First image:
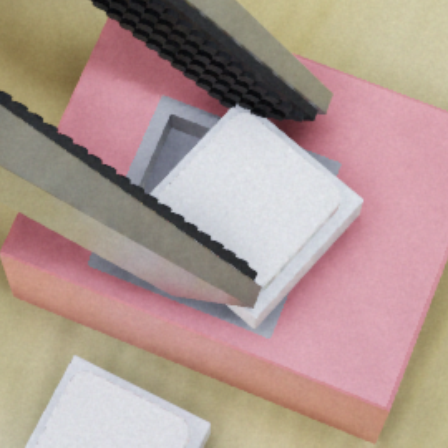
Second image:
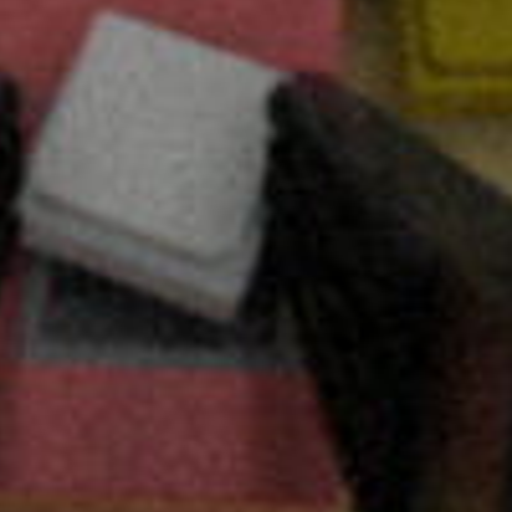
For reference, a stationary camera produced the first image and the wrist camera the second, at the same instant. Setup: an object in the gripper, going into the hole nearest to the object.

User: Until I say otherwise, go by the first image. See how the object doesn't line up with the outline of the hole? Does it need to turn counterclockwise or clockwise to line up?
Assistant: counterclockwise
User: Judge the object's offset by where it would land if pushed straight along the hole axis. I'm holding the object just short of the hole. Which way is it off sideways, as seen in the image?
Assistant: Right.
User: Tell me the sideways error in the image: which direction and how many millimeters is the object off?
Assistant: Right, 6.4 mm
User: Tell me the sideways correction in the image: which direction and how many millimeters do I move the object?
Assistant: Left, 6.4 mm
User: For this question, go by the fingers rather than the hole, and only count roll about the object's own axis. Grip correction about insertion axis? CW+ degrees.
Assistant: -22°
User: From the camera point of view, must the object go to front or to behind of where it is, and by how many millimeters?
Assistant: To behind, 1.3 mm
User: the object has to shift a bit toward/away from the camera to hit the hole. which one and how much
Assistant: away, 1.3 mm
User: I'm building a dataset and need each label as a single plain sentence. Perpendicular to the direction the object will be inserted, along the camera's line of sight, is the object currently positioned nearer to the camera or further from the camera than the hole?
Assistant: It is positioned nearer to the camera.
